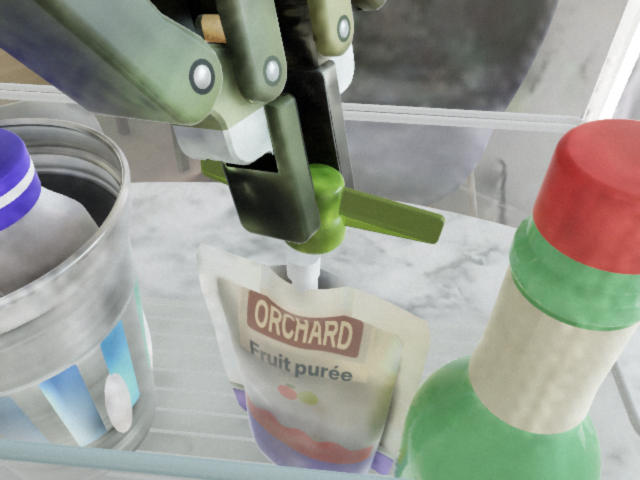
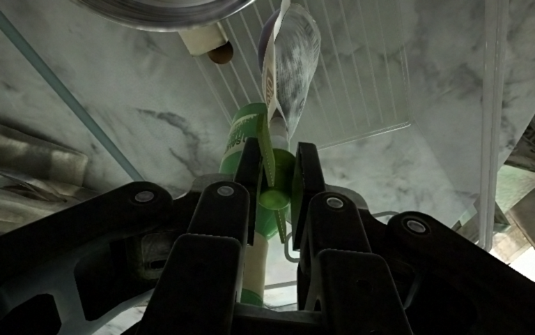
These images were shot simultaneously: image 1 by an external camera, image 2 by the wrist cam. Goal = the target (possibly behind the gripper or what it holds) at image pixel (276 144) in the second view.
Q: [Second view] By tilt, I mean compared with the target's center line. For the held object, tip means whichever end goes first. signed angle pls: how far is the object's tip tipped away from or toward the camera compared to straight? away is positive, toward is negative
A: -5°

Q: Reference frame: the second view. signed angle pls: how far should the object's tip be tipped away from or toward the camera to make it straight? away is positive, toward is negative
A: +5°

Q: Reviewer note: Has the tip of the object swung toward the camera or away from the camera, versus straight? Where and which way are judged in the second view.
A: The tip has swung 5° toward the camera.

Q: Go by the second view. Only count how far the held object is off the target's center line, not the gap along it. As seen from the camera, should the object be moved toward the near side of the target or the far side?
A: near

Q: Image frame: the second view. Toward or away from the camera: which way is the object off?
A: Away from the camera

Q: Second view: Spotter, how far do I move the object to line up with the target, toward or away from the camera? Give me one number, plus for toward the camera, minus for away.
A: +2.5 mm
